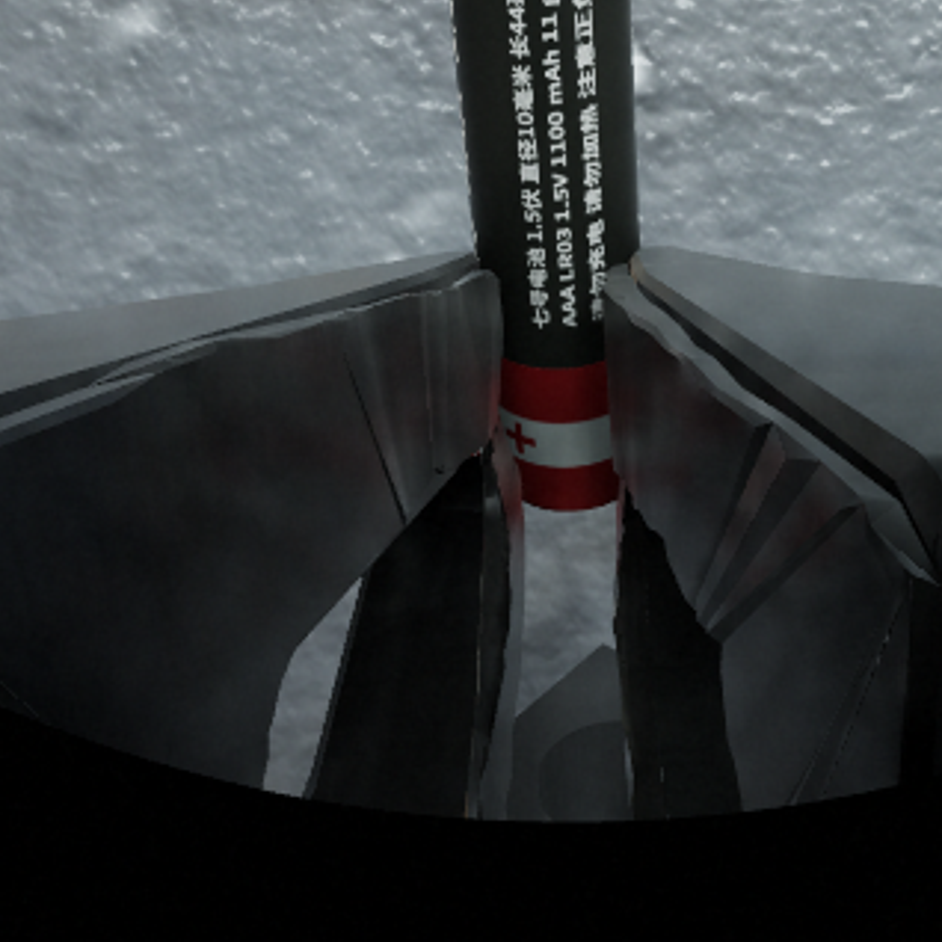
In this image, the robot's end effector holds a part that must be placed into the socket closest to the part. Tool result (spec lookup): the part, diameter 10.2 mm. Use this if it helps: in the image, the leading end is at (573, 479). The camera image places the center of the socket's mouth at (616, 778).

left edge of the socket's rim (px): (534, 783)

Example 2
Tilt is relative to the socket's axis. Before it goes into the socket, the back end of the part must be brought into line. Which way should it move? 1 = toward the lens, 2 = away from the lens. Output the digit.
2

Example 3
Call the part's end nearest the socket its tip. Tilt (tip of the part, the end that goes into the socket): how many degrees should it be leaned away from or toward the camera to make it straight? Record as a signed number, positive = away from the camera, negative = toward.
-6.7°
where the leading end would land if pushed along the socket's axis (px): (593, 799)
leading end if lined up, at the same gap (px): (600, 461)
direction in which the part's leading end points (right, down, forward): [0.04, 0.88, 0.47]
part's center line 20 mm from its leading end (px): (555, 219)

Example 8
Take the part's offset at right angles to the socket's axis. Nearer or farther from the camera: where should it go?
farther

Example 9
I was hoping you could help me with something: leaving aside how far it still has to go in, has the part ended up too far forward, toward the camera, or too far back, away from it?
forward
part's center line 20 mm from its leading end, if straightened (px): (557, 203)
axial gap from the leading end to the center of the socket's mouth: 27.7 mm
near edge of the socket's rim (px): (620, 841)
